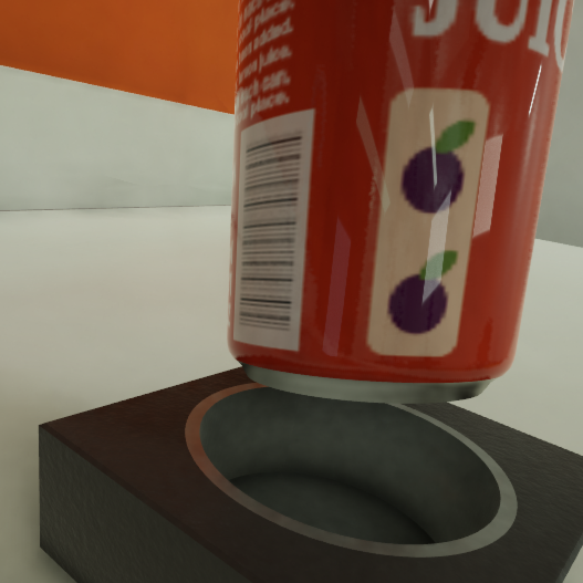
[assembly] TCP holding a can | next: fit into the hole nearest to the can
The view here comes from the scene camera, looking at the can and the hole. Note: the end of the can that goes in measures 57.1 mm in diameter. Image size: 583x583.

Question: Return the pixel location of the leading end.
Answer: (359, 380)
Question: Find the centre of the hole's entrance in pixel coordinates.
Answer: (345, 447)
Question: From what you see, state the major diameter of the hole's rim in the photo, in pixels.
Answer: 309
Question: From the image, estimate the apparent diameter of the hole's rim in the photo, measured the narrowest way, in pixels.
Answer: 139
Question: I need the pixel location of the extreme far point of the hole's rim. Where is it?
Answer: (359, 395)
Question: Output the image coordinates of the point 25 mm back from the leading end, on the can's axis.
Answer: (370, 257)
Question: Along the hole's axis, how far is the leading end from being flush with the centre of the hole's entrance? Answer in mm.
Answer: 9 mm
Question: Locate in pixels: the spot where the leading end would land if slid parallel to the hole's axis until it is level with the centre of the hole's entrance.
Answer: (348, 417)
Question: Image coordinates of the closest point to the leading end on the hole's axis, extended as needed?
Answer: (356, 406)
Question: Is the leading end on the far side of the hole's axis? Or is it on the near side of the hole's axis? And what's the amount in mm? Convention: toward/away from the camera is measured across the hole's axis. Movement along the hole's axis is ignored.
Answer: 15 mm to the far side
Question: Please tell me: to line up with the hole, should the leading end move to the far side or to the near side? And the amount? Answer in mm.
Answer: 15 mm to the near side
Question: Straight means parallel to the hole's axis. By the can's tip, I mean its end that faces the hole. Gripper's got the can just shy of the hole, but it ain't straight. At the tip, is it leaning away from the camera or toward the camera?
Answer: Toward
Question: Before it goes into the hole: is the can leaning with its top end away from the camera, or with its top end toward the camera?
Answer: away
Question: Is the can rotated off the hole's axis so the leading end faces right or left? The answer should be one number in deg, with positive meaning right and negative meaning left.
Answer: 10
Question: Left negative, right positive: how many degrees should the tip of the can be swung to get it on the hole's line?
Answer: -10°
